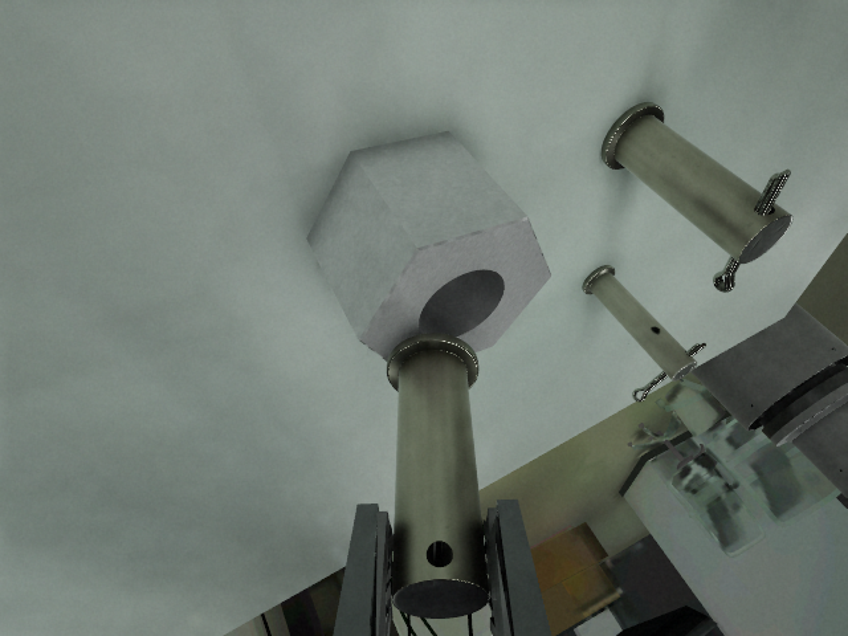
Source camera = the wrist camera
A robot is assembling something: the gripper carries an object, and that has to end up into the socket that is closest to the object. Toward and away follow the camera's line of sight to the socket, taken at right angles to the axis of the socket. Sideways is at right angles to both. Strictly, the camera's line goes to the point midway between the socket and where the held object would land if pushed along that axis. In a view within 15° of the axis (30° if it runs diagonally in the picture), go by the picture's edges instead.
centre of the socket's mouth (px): (462, 306)
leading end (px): (432, 365)
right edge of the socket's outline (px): (503, 280)
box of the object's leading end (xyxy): [386, 331, 478, 395]
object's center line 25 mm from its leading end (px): (434, 436)
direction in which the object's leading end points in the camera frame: [-0.01, -0.66, 0.76]
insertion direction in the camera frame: [-0.44, -0.70, 0.56]
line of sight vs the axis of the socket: 57.4°
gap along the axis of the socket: 7.2 mm
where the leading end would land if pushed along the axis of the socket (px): (421, 346)
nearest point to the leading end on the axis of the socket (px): (475, 324)
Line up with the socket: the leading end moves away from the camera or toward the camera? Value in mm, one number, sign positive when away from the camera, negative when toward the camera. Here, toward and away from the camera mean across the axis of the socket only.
-6.5
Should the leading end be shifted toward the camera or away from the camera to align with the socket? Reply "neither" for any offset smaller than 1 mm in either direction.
toward
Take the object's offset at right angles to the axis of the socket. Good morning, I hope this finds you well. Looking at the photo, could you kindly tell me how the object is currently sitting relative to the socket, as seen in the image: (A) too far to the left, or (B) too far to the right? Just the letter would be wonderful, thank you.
A
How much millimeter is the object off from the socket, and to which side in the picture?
16.5 mm to the left
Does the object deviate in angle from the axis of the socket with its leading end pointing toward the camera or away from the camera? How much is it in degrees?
19.9° away
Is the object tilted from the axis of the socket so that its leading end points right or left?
right
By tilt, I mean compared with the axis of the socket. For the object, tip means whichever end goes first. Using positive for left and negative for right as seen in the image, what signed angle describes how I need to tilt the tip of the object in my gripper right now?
19.3°
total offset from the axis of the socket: 17.7 mm
